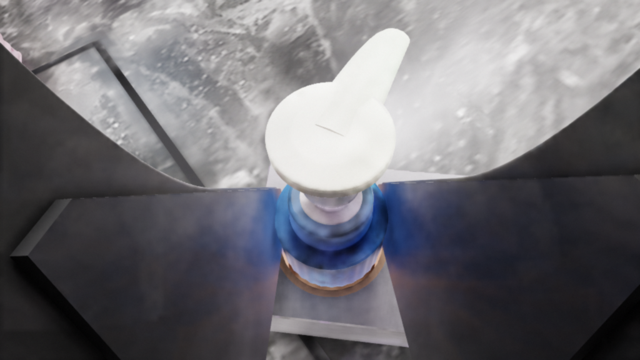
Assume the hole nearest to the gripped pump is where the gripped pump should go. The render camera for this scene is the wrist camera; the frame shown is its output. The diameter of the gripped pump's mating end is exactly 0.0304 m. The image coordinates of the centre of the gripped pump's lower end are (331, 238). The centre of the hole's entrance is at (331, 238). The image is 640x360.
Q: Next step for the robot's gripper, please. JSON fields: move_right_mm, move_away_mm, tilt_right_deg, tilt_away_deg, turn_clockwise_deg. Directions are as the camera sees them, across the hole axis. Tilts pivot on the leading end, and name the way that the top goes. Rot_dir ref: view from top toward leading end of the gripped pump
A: {"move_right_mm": -0.1, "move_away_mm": 2.9, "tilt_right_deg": 0, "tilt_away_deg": 0, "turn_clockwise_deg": 0}
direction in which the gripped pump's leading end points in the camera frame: [0.03, 0.47, 0.88]
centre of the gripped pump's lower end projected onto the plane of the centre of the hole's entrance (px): (331, 246)
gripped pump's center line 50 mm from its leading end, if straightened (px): (332, 152)
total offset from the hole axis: 2.9 mm
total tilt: 0 degrees
